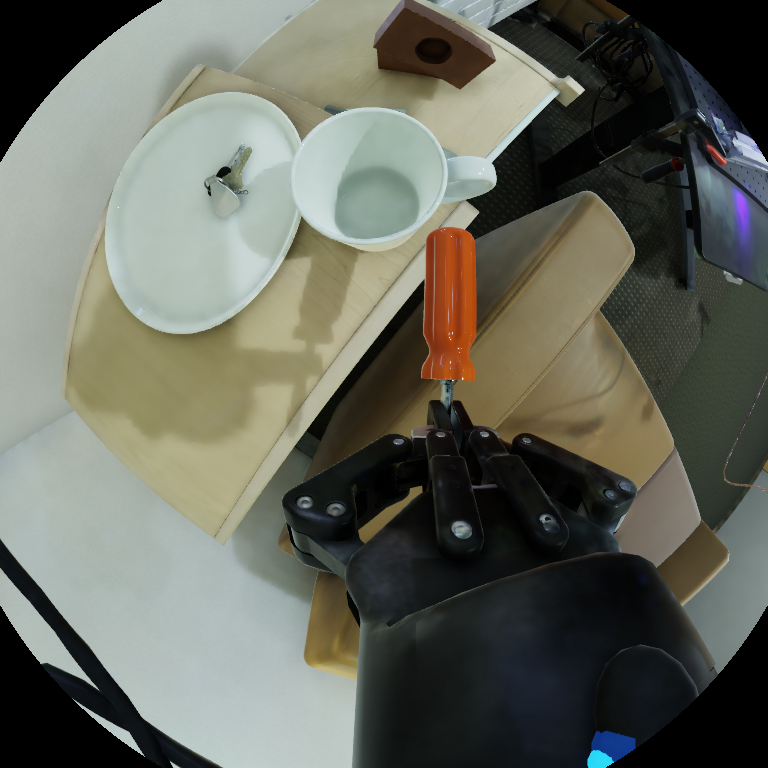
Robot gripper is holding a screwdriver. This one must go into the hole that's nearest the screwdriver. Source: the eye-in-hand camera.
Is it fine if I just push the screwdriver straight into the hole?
No. Shift the screwdriver 2.3 mm left and 9.1 mm closer to the camera. Then push it straight in.
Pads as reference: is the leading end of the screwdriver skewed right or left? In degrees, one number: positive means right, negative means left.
+1
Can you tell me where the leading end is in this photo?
[450, 234]
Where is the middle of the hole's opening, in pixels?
[433, 51]
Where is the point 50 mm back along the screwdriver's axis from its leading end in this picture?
[450, 316]
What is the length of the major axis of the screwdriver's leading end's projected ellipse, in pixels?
43 px
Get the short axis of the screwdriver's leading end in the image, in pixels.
19 px
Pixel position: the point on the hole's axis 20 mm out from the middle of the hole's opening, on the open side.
[434, 60]
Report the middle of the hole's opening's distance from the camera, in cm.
33.1 cm
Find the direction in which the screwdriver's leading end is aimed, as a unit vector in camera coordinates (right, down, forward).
[0.05, -1.00, -0.02]
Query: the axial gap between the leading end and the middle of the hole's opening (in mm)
205.1 mm
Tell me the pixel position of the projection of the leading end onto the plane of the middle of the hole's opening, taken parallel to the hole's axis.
[437, 58]
